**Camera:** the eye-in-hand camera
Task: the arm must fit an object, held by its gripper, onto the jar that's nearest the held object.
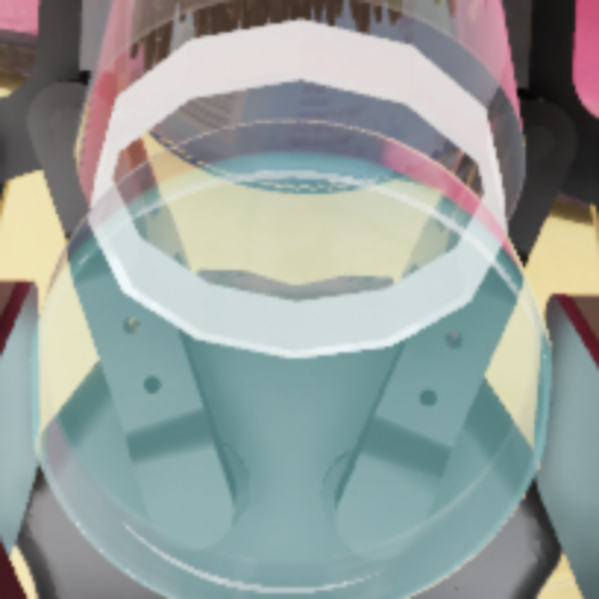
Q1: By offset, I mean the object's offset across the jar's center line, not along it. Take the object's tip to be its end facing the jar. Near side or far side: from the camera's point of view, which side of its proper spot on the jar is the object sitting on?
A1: Far side
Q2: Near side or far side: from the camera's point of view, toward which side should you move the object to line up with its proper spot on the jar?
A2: Near side
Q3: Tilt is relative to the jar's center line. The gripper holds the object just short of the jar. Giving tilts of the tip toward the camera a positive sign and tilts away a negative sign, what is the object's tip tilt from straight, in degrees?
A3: -24°
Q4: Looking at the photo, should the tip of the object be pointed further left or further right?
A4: It should be pointed further right.
